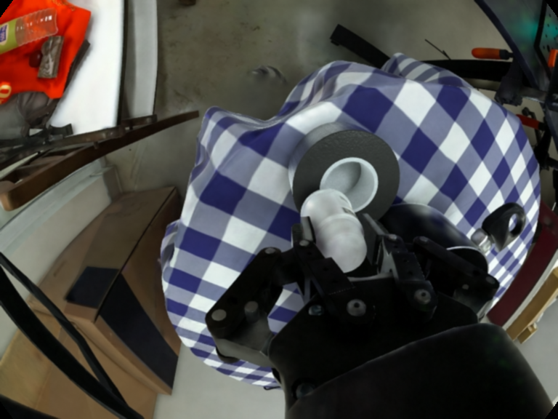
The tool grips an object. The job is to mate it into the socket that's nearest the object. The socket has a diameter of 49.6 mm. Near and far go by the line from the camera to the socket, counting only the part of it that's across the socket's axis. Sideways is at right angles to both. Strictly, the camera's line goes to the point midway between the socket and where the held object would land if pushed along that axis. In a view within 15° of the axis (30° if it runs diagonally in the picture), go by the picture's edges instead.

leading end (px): [326, 213]
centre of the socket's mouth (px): [349, 187]
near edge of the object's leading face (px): [313, 192]
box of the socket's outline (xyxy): [323, 161, 374, 210]
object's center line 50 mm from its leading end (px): [338, 239]
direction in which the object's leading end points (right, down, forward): [0.02, -0.34, 0.94]
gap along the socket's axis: 16.2 mm
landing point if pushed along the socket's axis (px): [322, 204]
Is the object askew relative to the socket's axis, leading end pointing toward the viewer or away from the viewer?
away
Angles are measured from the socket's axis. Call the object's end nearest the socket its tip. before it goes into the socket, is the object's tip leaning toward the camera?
no
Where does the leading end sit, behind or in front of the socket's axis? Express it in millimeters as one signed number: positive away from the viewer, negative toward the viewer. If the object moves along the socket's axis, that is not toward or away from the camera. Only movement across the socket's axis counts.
1.5
